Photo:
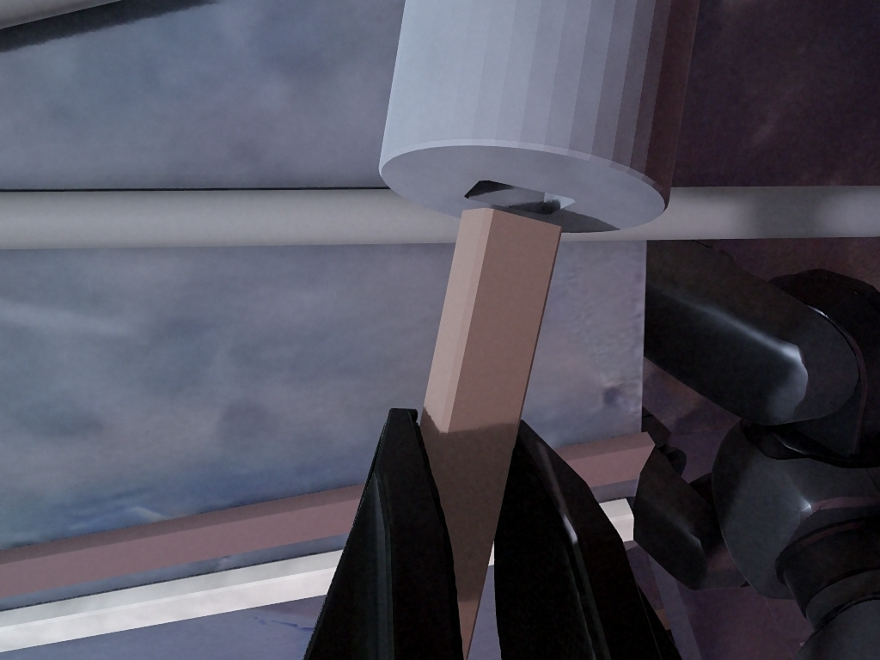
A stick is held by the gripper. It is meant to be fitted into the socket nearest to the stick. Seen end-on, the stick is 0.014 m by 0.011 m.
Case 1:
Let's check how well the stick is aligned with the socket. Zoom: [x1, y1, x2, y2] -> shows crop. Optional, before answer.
[230, 70, 690, 530]
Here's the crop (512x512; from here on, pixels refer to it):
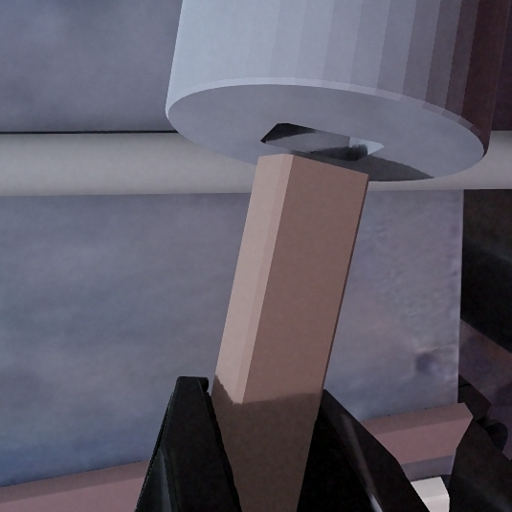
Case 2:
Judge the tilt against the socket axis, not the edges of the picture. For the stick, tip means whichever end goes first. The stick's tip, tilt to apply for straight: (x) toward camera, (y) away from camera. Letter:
y
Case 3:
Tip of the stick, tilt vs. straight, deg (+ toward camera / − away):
6°
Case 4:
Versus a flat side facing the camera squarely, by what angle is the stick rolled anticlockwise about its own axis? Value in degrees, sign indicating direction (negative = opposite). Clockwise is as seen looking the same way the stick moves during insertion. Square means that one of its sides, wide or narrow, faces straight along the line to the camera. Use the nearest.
-26
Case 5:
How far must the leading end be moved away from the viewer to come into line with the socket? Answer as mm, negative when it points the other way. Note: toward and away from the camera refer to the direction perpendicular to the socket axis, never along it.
-1.8
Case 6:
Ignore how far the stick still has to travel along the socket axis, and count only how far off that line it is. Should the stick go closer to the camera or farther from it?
Closer
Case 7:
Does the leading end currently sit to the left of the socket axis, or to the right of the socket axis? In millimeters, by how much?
left, 0.4 mm
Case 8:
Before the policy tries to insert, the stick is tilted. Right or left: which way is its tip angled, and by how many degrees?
Right, 3 degrees
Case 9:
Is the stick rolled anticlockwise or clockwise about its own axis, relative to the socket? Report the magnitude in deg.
clockwise, 11 degrees
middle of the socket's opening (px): (319, 143)
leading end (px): (313, 166)
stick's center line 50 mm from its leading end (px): (246, 485)
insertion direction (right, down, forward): [0.16, -0.99, 0.01]
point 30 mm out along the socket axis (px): (287, 349)
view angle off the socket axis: 75 degrees
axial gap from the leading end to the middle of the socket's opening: 2.9 mm
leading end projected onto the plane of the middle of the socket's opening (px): (316, 146)
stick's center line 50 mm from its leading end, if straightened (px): (260, 502)
